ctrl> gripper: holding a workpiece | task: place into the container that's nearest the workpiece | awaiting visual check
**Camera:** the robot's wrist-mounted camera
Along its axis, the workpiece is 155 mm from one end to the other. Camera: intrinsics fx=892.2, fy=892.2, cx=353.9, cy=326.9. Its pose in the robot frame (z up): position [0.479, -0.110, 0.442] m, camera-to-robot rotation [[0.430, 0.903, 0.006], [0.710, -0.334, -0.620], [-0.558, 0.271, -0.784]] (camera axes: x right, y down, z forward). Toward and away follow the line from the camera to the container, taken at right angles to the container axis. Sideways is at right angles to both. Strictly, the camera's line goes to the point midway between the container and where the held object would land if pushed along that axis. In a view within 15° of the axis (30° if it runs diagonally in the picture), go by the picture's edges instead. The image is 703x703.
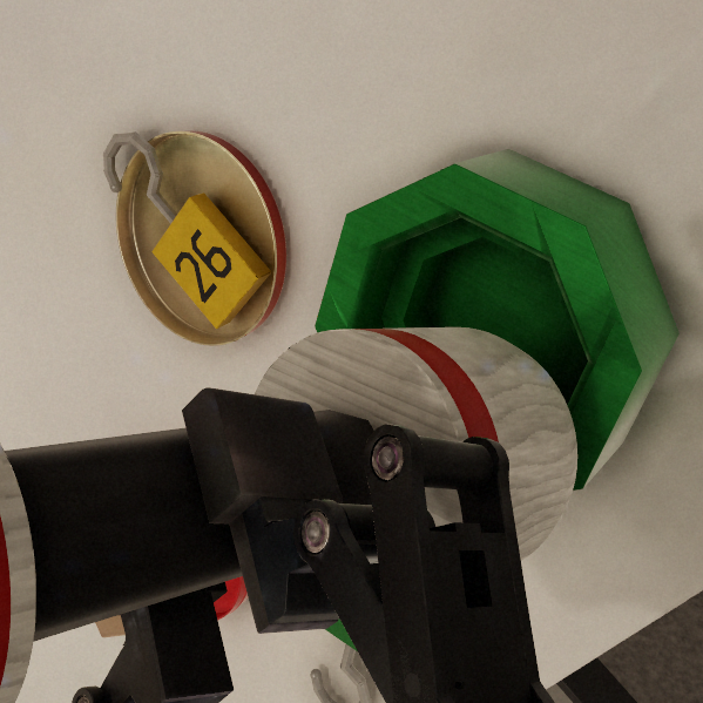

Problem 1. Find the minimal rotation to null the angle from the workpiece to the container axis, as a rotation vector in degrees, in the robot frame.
[2, 15, 0]
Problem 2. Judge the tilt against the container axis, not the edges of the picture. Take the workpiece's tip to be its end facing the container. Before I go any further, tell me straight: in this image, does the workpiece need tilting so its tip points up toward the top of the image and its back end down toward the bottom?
Yes
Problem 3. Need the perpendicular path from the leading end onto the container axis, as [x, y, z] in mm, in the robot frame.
[-20.9, 1.8, 0.0]
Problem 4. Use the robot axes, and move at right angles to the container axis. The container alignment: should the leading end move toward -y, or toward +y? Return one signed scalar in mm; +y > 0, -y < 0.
1.8
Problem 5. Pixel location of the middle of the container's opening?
[459, 345]
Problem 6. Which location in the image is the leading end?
[475, 445]
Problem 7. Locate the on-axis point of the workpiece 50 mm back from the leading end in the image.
[327, 477]
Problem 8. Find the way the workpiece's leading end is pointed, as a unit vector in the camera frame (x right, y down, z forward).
[0.63, -0.01, 0.78]
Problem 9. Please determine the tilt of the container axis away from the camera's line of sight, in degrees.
33°
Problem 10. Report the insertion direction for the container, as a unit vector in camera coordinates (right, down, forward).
[0.56, -0.27, 0.78]
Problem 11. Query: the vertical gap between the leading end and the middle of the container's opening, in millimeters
8.7 mm
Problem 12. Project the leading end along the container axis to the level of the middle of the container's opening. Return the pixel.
[492, 431]
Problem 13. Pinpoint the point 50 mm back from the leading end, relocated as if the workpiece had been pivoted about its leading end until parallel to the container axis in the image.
[347, 551]
